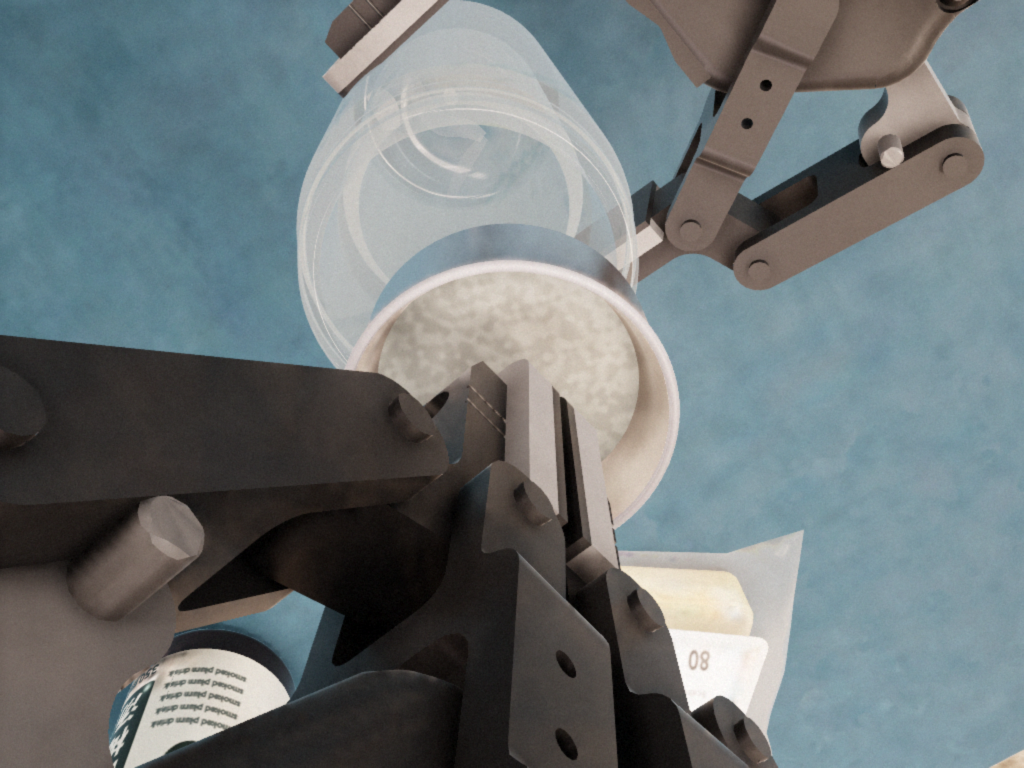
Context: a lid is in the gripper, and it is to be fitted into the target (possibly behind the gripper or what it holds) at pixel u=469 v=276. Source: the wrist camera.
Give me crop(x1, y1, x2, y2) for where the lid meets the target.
crop(220, 0, 830, 610)
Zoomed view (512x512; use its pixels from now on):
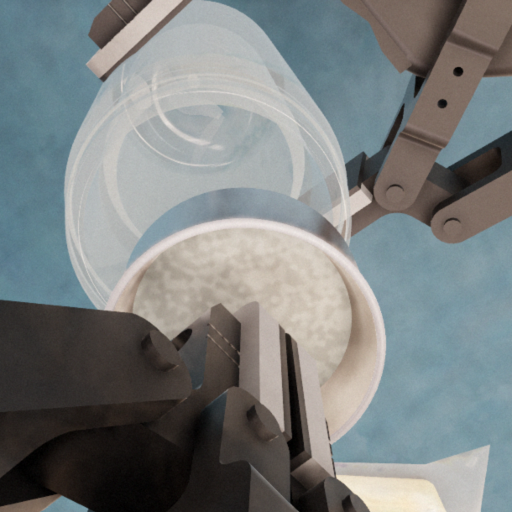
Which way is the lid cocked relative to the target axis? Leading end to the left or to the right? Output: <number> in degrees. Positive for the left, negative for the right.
-4
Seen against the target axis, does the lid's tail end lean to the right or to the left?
left
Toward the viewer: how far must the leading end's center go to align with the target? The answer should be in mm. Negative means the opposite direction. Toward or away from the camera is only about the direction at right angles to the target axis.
9
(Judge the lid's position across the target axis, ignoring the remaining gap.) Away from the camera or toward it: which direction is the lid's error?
Away from the camera.
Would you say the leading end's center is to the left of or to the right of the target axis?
right
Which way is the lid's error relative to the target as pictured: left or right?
Right
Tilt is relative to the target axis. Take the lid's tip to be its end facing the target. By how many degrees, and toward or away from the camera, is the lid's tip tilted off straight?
3 degrees, toward the camera.
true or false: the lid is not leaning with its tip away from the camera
true
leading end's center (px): x=241, y=302
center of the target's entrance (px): x=209, y=232
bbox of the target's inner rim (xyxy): [82, 105, 334, 345]
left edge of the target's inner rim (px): x=83, y=249
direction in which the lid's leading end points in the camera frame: [-0.01, -0.45, 0.89]
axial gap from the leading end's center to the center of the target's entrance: 21 mm
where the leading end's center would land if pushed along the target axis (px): x=235, y=267
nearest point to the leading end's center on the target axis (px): x=212, y=264
